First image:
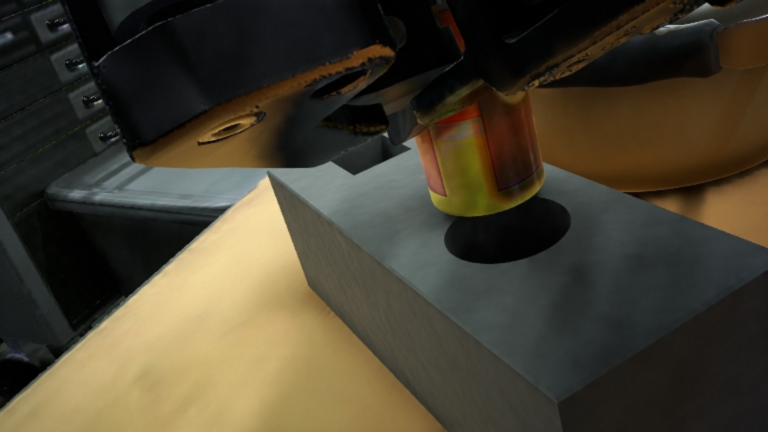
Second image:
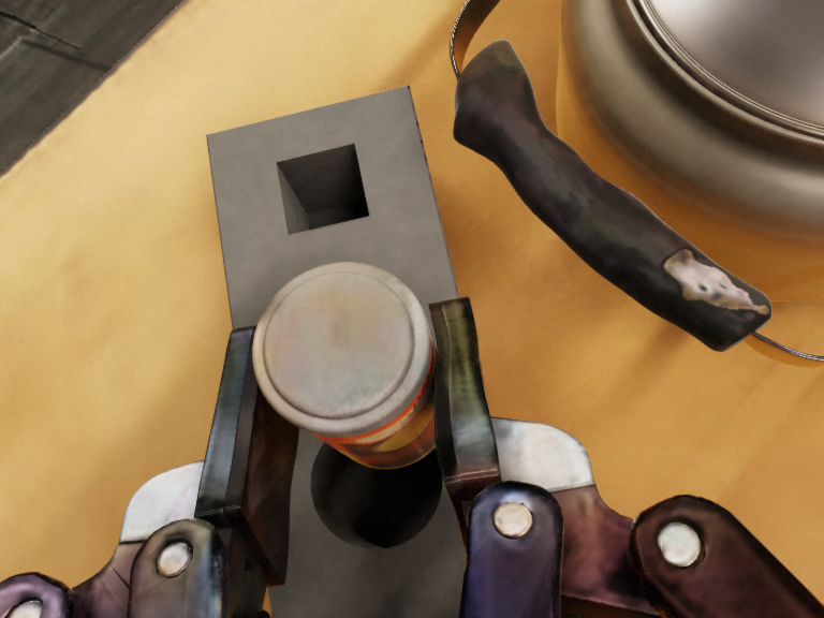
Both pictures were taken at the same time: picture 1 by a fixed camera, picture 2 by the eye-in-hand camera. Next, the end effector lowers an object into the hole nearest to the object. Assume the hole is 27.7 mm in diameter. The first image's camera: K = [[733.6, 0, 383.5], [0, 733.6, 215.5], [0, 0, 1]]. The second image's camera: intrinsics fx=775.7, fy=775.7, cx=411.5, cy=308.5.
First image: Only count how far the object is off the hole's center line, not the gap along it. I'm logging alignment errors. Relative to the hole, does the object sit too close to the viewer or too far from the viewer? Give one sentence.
It sits too far from the viewer.
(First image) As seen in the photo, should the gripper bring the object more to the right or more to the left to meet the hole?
It should bring it more to the right.
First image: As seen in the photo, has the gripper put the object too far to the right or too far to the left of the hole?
It has put it too far to the left.
